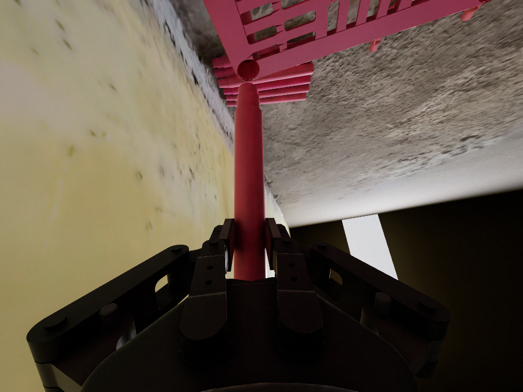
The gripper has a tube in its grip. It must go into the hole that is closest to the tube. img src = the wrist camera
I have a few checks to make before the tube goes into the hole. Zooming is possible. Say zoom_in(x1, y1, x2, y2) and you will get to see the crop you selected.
zoom_in(170, 50, 310, 190)
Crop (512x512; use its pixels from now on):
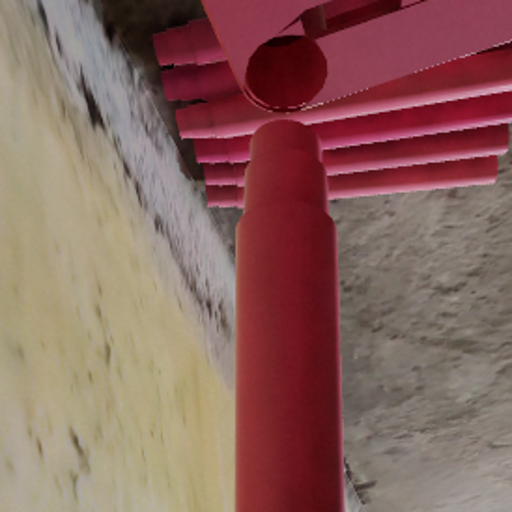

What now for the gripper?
Swing the tube's rear end 7 deg right and 4 deg to the near side, pivoting on its leading end. Move the tube 3.3 mm right. Then push it straight in.

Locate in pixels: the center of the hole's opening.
x=287, y=72

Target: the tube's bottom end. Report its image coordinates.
x=285, y=146

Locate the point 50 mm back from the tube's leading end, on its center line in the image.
x=287, y=329

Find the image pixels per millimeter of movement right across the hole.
3.8

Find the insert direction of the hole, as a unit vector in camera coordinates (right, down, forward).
[-0.14, -0.95, 0.28]

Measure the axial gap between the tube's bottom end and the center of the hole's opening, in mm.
23.4 mm

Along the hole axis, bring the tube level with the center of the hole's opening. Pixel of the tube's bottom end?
x=274, y=74

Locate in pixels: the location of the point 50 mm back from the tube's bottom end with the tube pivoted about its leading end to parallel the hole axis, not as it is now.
x=312, y=319

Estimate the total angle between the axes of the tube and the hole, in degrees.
8 deg
